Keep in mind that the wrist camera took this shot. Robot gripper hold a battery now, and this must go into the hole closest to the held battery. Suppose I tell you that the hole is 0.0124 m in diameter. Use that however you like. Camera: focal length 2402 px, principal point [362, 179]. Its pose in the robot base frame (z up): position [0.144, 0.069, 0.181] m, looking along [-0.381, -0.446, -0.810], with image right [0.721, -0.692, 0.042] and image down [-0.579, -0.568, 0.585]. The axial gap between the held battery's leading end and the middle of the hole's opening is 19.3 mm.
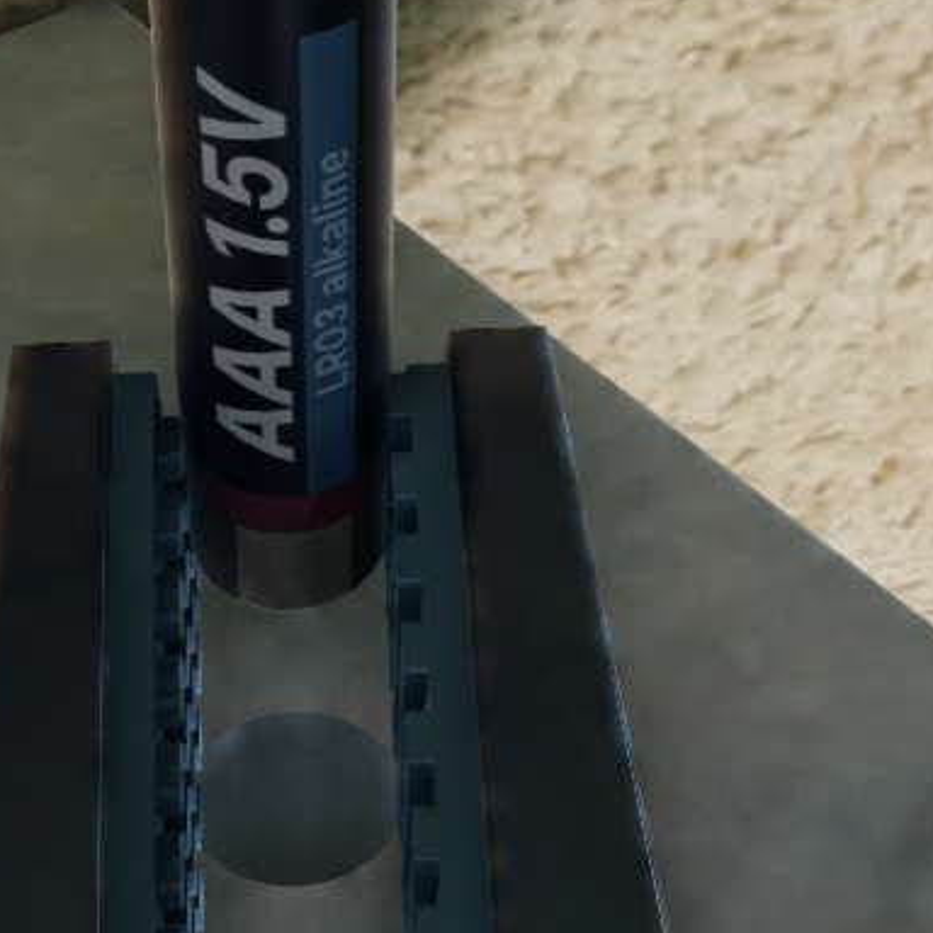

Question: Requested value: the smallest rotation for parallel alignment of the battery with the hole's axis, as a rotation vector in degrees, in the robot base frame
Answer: [-5, 5, 0]
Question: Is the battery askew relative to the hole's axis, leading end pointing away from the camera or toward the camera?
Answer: away
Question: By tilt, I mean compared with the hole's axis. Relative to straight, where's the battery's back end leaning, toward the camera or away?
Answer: It's leaning toward the camera.
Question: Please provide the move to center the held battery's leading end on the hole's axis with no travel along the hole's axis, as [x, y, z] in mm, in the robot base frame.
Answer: [-0.1, 0.1, 0.0]
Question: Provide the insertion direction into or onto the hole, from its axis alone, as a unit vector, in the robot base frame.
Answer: [-0.69, -0.73, 0.00]
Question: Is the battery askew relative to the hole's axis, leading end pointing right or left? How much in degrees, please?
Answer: 0 deg
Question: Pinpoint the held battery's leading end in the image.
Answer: [289, 549]
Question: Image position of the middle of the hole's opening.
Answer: [294, 795]
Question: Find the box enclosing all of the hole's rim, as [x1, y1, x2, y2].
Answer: [185, 712, 404, 886]
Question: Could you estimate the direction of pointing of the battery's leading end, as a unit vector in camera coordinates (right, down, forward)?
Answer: [0.00, 0.73, 0.68]
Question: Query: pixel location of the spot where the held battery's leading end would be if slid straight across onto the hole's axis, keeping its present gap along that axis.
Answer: [285, 550]
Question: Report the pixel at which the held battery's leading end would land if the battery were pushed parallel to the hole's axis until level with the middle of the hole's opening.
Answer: [297, 795]
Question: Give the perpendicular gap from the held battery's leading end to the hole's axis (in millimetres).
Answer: 0.2
